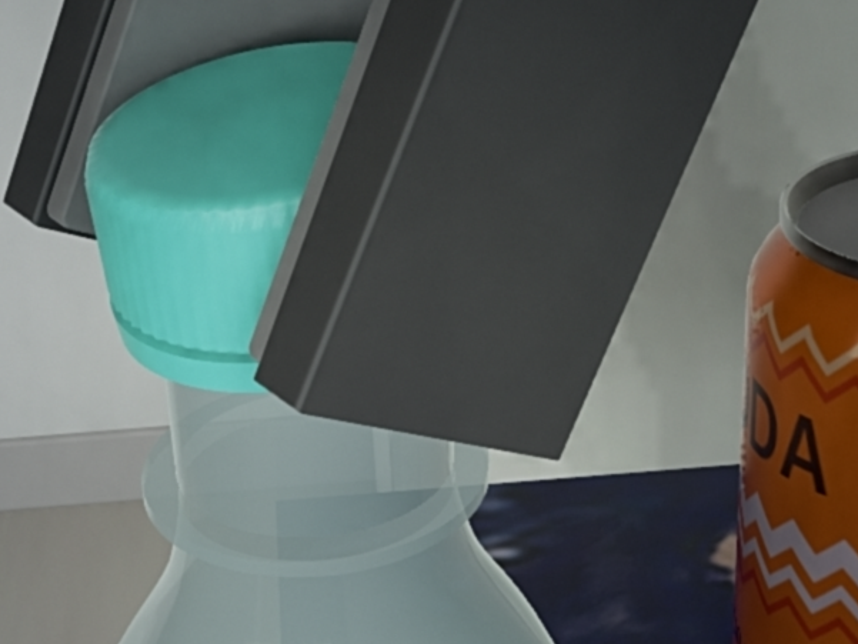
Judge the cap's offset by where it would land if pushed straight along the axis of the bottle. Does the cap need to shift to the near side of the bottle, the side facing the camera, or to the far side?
near

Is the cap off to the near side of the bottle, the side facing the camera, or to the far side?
far

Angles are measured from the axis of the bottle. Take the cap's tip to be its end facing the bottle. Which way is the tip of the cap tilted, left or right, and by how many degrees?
Right, 6 degrees

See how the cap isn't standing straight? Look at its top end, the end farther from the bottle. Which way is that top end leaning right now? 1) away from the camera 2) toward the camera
2
